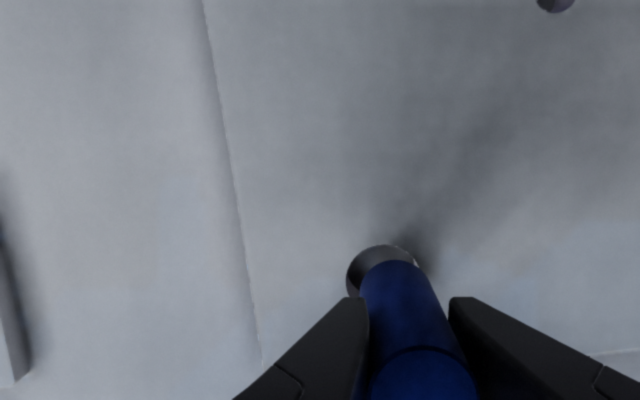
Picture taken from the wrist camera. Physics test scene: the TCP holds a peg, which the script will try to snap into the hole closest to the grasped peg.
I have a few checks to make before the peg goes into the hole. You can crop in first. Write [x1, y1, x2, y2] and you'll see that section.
[250, 140, 510, 400]
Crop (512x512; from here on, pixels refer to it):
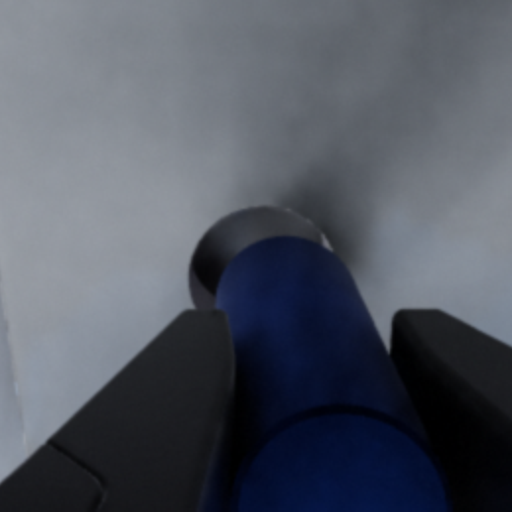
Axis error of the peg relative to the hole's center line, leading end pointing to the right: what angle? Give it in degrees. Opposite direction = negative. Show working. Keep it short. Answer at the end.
Leading end at x=286, y=302
30 mm back along its center line: x=315, y=405
If it were straight, that would be at x=316, y=412
The difference has a component of 0.1 px to the right
At about 11.46 px/mm, that's 0.1 / 11.46 = 0.0 mm
Its rear end leans asin(0.0 / 30) = 0° that way
Answer: 0
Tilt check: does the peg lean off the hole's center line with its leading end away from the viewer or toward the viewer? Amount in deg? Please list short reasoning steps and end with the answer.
If it were straight, the peg would be seen about 19° from end-on
It's seen about 18° from end-on
Its rear end leans 19 - 18 = 1° toward the viewer, so its leading end points away from the viewer
Answer: 1° away
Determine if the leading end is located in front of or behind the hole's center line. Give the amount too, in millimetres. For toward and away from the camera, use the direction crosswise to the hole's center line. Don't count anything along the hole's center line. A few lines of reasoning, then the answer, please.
Leading end at x=286, y=302, hole at x=262, y=277
Gap along the axis ≈ 5.7 mm
Pushed straight in, it lands at x=282, y=286
Its miss has a component of 13.1 px away from the viewer
Scale that way ≈ 8.21 px/mm
Offset = 13.1 / 8.21 = 1.6 mm
Answer: 1.6 mm behind
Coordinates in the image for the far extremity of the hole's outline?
x=279, y=345
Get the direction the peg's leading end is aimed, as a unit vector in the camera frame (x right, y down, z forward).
[0.04, -0.15, 0.99]
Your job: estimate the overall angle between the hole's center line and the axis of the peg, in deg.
1
